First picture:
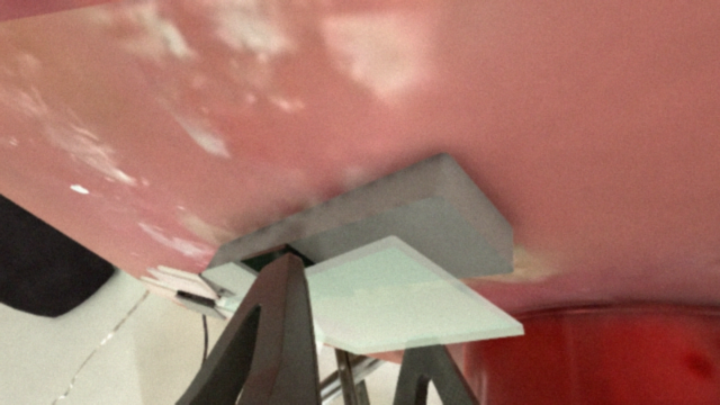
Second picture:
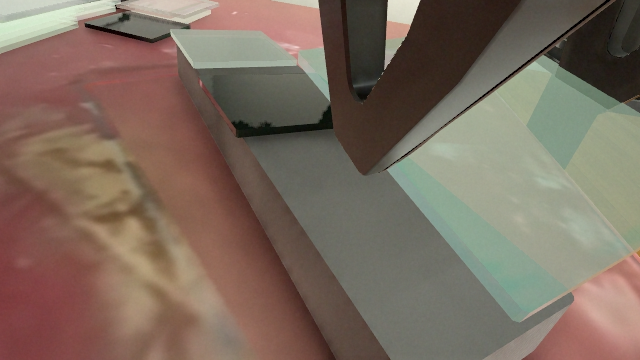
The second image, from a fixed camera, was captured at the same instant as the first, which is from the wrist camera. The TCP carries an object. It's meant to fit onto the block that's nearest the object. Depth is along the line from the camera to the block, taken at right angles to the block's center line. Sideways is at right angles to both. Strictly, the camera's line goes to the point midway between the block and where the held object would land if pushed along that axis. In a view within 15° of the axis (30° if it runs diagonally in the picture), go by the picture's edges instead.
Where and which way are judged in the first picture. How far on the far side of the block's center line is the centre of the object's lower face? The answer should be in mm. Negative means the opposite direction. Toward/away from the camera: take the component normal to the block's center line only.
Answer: -19.3
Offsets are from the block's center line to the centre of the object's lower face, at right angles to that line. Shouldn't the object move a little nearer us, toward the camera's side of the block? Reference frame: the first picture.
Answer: No
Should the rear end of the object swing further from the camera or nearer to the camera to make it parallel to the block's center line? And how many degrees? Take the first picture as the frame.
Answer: Further, 1°
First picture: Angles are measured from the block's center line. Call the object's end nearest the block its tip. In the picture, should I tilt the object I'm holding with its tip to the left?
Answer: No
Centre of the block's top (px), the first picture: [385, 256]
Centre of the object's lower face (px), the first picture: [370, 311]
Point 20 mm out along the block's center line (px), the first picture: [375, 298]
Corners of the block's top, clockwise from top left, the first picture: [285, 243], [445, 191], [515, 272], [353, 290]
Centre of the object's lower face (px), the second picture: [498, 121]
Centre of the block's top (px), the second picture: [383, 206]
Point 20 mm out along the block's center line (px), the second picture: [401, 145]
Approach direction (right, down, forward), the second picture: [-0.15, 0.82, 0.56]
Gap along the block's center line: 32.2 mm
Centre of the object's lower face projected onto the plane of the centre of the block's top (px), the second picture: [451, 226]
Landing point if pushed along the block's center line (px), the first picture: [390, 233]
